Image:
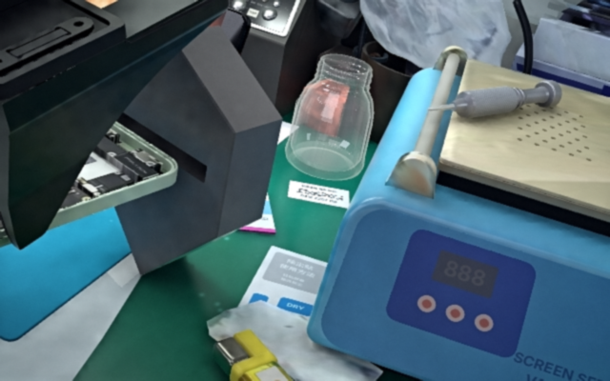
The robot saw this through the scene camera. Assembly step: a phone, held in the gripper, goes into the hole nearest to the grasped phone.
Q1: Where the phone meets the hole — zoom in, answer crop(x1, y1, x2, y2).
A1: crop(40, 50, 250, 260)
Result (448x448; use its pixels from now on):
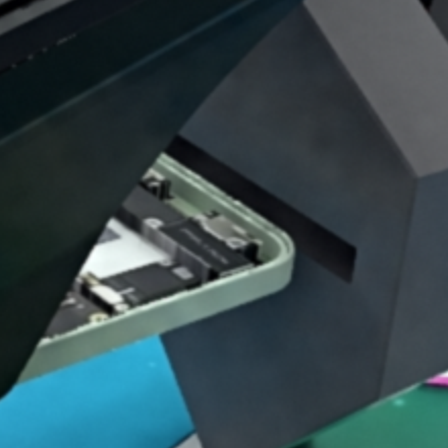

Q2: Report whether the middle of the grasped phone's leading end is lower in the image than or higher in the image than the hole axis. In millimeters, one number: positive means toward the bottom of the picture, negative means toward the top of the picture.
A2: -2.5

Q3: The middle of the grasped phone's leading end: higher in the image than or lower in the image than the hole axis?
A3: higher

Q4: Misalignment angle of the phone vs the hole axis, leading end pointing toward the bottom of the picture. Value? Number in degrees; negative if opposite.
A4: 0
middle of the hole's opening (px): (247, 197)
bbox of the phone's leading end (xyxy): [128, 130, 299, 268]
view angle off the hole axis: 53°
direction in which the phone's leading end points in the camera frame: [0.61, -0.27, 0.74]
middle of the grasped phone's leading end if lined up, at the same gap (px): (212, 207)
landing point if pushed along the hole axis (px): (244, 187)
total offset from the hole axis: 2.5 mm
